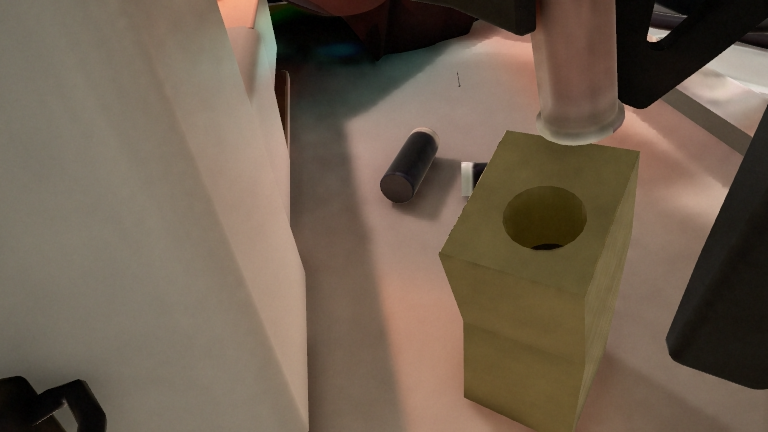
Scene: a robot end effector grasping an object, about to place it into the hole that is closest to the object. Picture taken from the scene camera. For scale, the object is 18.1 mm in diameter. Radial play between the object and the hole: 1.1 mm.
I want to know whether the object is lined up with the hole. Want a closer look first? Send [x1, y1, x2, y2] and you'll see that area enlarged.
[370, 0, 720, 350]
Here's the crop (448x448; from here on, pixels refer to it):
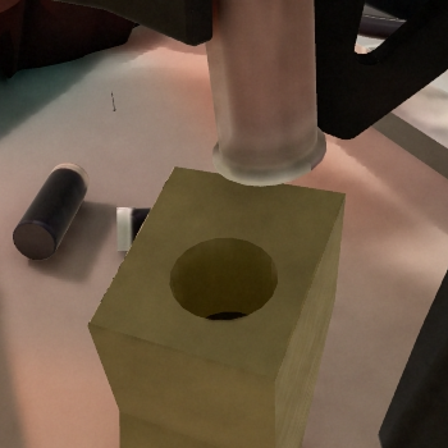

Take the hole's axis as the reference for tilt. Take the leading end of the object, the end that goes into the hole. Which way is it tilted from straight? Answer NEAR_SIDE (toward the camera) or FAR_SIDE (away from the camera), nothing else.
NEAR_SIDE

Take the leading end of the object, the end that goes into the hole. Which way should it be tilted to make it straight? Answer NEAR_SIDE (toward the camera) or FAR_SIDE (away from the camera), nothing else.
FAR_SIDE

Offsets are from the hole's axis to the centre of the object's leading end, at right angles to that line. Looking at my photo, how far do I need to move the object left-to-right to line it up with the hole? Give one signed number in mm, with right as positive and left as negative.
-9 mm

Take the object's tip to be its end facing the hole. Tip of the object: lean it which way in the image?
Left

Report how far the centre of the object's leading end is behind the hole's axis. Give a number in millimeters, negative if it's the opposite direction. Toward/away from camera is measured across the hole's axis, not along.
7

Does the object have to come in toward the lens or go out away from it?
in

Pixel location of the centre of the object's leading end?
[268, 156]

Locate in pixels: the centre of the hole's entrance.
[222, 277]

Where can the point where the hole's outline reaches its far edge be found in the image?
[221, 237]

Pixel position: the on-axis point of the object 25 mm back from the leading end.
[257, 16]

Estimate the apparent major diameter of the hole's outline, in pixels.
108 px

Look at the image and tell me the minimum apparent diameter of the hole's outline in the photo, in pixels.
82 px

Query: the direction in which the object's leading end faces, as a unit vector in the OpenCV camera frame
[0.29, 0.72, 0.63]

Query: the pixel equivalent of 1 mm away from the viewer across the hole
4.0

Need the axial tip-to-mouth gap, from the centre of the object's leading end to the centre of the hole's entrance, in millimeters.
25 mm

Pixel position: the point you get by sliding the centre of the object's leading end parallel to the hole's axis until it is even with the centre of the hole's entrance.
[269, 248]

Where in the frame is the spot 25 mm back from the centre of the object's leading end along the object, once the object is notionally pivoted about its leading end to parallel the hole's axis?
[266, 28]

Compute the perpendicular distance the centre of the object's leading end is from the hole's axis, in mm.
11 mm
